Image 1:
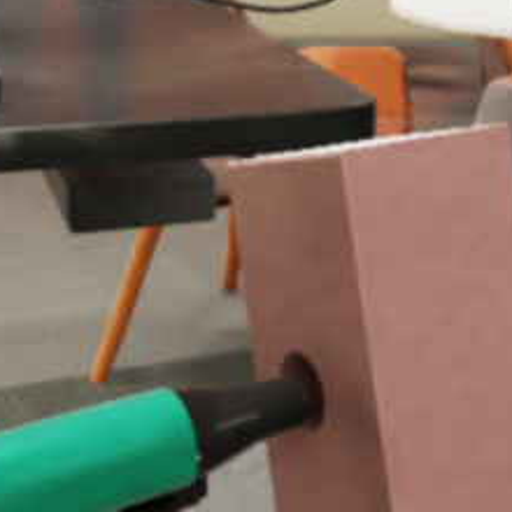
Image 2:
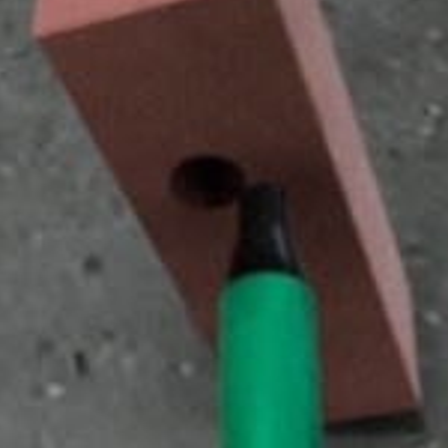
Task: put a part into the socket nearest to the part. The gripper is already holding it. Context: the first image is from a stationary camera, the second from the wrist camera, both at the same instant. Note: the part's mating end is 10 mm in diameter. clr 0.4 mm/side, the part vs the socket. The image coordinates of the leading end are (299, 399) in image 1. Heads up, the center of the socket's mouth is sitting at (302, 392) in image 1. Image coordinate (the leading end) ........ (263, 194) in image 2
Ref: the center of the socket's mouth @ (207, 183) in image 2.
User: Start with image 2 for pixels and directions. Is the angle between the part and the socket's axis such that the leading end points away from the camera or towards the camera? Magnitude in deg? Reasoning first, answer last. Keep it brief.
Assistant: Leading end at (263, 194)
30 mm back along its center line: (269, 385)
If it were straight, that would be at (266, 383)
The difference has a component of 2.4 px away from the camera
At about 4.72 px/mm, that's 2.4 / 4.72 = 0.5 mm
Its rear end leans asin(0.5 / 30) = 1° that way, so its leading end points towards the camera
So: towards, 1 deg
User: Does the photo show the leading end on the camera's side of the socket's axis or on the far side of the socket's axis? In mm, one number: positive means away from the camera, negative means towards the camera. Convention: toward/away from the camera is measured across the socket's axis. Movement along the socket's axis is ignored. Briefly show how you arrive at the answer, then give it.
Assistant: Image 2: leading end at (263, 194), socket at (207, 183)
Image 1: leading end at (299, 399), socket at (302, 392)
Let g be the gap along the axis, d the offset away from image 2's camera, and s the offset to the right in image 2
s ≈ 7.5 mm
In image 2 it looks 1.4 mm out along the axis: 0.73 g + 0.68 d - 0.02 s = 1.4
In image 1 it looks 0.7 mm across the axis (down is positive): 0.87 d + 0.5 s = 0.7
Solving: g = 5.4 mm, d = -3.5 mm
So: -3.5
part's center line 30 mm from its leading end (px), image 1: (75, 466)
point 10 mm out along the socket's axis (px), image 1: (236, 410)
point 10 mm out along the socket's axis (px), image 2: (206, 238)
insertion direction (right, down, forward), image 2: [0.01, -0.82, 0.58]
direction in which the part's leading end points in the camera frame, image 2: [0.00, -0.83, 0.56]
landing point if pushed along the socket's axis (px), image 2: (262, 165)
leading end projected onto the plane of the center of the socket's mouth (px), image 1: (334, 389)
